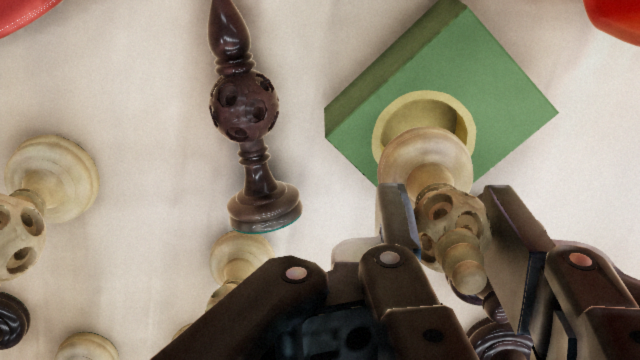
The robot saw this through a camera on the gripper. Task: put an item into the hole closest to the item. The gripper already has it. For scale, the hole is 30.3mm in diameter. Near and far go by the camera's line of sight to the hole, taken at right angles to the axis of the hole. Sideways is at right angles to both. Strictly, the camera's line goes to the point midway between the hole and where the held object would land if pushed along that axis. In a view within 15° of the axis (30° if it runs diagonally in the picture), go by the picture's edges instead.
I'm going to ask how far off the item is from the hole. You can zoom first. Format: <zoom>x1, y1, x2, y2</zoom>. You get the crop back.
<zoom>250, 20, 530, 300</zoom>
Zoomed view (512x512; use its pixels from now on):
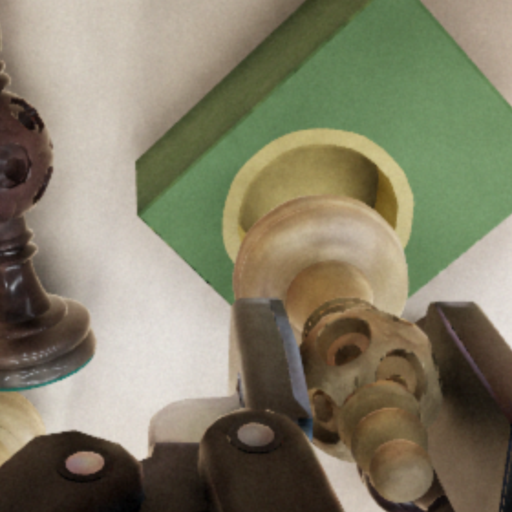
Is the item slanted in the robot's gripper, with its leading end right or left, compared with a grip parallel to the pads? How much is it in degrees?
0.2 deg left
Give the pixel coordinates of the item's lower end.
(317, 272)
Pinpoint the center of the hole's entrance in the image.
(317, 220)
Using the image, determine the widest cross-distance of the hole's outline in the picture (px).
162
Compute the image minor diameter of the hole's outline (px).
147
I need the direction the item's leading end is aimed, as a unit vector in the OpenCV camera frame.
[0.00, -0.40, 0.91]
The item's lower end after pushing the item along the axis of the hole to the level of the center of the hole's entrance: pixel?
(298, 225)
